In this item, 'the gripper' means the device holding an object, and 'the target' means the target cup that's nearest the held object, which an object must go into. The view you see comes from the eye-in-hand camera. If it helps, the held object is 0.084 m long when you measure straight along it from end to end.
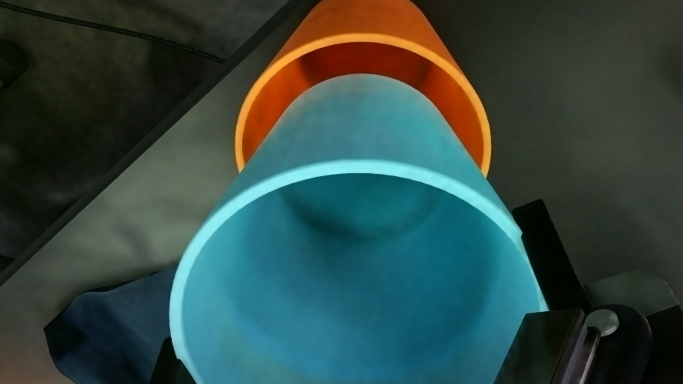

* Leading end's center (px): (361, 159)
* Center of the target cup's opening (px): (362, 154)
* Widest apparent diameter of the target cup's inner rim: 240 px
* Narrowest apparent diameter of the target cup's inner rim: 207 px
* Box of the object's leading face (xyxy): [270, 72, 453, 237]
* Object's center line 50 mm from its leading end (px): (360, 247)
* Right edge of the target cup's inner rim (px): (483, 159)
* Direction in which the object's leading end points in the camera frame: [0.04, -0.44, 0.90]
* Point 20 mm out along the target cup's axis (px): (360, 189)
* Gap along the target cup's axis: 4.4 mm
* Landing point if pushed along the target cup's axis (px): (362, 152)
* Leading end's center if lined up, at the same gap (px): (361, 162)
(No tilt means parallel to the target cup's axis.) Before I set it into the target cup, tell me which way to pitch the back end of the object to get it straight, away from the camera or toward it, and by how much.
Away from the camera by 5°
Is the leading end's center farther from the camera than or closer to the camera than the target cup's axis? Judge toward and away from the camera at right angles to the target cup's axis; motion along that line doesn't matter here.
Closer
